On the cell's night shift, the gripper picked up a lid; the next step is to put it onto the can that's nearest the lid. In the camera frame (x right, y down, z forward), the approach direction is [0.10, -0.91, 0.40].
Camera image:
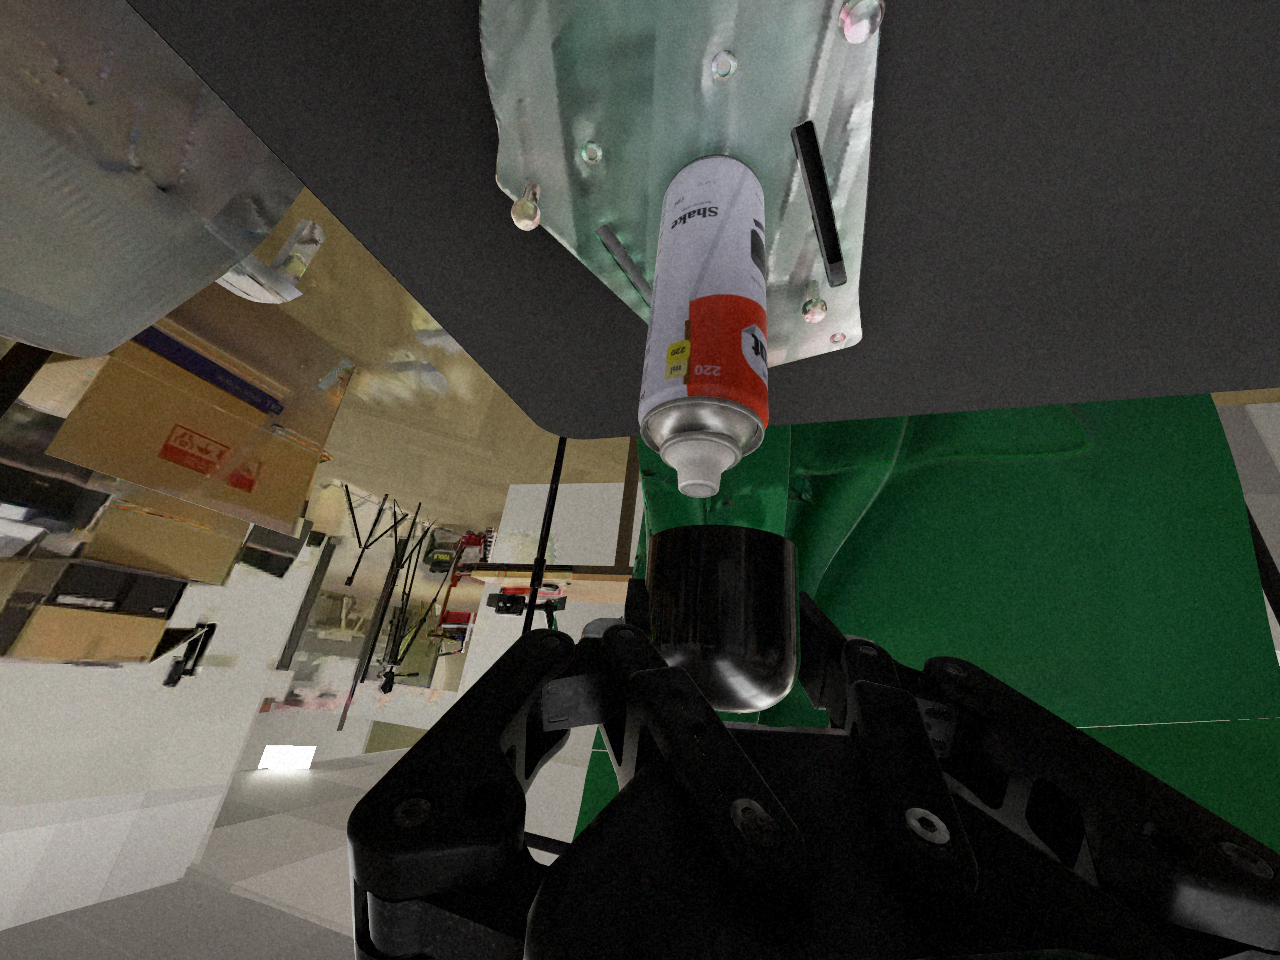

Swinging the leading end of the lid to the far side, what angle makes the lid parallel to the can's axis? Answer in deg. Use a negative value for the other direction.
0
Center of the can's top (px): (698, 490)
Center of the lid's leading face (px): (720, 548)
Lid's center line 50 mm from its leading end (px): (716, 699)
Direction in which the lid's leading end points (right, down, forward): [0.10, -0.91, 0.41]
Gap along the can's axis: 21.5 mm
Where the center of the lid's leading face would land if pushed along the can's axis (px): (722, 494)
